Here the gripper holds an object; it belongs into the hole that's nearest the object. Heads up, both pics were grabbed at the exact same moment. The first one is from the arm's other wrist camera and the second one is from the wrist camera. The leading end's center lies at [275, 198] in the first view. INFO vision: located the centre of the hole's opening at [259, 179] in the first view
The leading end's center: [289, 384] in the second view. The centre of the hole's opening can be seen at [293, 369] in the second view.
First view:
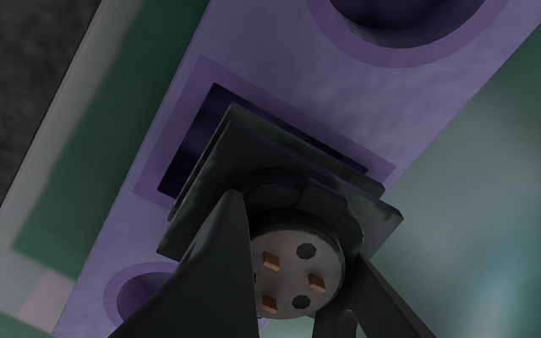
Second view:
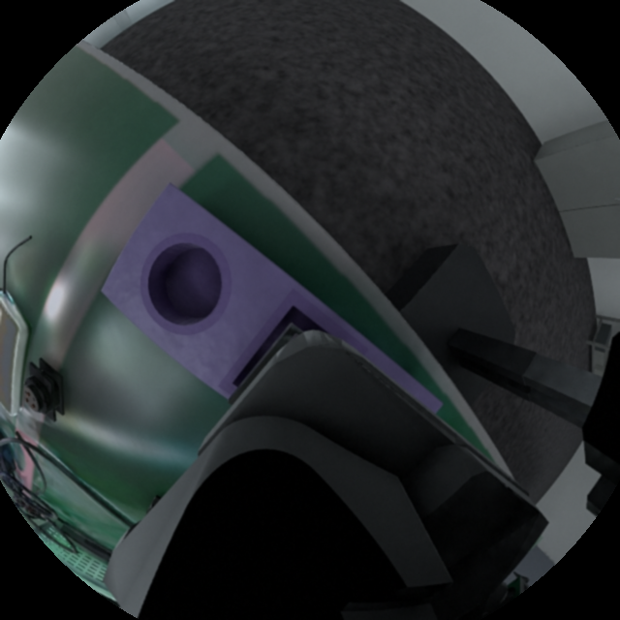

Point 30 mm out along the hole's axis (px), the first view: [251, 242]
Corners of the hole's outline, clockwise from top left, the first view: [214, 81], [369, 169], [295, 256], [156, 190]
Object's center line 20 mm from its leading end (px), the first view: [279, 237]
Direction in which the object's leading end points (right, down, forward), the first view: [-0.05, -0.43, 0.90]
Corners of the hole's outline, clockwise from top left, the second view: [293, 305], [355, 353], [294, 423], [231, 383]
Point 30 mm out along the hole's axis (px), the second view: [298, 395]
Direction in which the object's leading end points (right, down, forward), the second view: [-0.21, -0.24, 0.95]
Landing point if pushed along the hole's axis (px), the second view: [289, 378]
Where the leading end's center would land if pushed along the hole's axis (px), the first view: [275, 184]
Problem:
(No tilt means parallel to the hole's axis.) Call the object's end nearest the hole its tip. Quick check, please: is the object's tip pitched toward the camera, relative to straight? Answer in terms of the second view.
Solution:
Yes
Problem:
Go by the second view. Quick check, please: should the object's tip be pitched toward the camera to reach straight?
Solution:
No
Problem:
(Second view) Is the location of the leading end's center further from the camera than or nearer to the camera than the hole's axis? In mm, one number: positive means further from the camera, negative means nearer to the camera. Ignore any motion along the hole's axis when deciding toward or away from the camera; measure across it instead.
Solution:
4.6
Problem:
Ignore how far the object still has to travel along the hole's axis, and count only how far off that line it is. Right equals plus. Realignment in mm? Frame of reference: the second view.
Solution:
3.0 mm
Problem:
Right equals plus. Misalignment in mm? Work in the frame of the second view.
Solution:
-3.0 mm
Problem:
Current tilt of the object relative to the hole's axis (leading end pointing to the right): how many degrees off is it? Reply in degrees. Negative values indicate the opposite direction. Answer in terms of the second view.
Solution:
-3
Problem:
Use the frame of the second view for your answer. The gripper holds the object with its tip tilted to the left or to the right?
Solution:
The tip is tilted to the left.
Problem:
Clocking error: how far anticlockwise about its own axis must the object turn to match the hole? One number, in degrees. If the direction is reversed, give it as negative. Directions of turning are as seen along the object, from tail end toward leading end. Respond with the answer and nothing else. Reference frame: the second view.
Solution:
1
